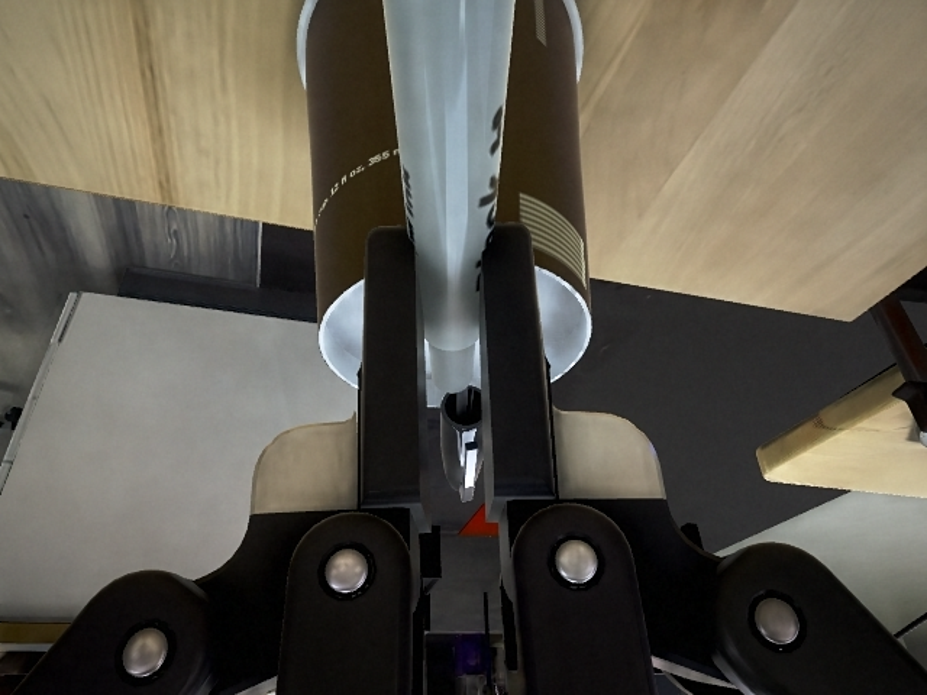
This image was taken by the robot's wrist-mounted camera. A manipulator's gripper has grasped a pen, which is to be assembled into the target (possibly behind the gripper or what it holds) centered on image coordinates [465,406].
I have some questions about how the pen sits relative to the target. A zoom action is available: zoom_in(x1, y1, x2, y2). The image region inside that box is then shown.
zoom_in(320, 240, 550, 470)
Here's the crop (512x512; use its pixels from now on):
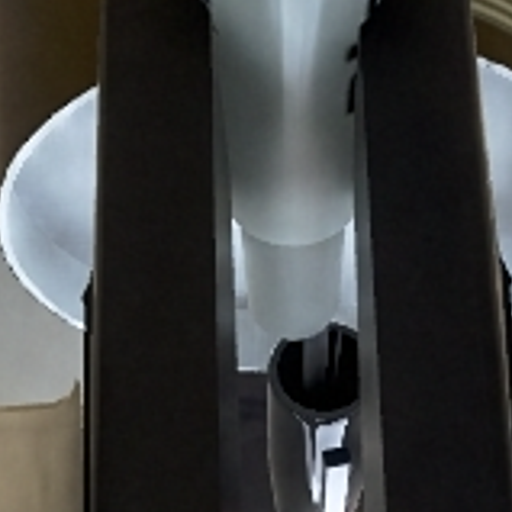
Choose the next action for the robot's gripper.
Tilt the pen's back end 11° to the far side, pivoting on its leading end. Move the pen 3.5 mm right and 2.7 mm to the far side. Then slide it straight in.
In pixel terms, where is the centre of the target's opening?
(324, 369)
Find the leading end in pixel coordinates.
(293, 296)
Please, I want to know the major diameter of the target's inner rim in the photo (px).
94
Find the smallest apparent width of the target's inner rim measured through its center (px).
83
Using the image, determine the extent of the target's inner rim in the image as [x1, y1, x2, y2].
[277, 328, 370, 411]
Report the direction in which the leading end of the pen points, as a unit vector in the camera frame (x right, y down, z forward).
[-0.01, 0.39, 0.92]
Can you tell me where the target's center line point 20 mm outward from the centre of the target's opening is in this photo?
(330, 272)
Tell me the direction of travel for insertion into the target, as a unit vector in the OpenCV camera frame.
[-0.03, 0.55, 0.83]
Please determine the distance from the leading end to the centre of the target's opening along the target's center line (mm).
19.6
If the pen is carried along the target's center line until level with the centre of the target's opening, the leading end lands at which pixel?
(291, 389)
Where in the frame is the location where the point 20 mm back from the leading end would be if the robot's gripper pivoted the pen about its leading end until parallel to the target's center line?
(296, 173)
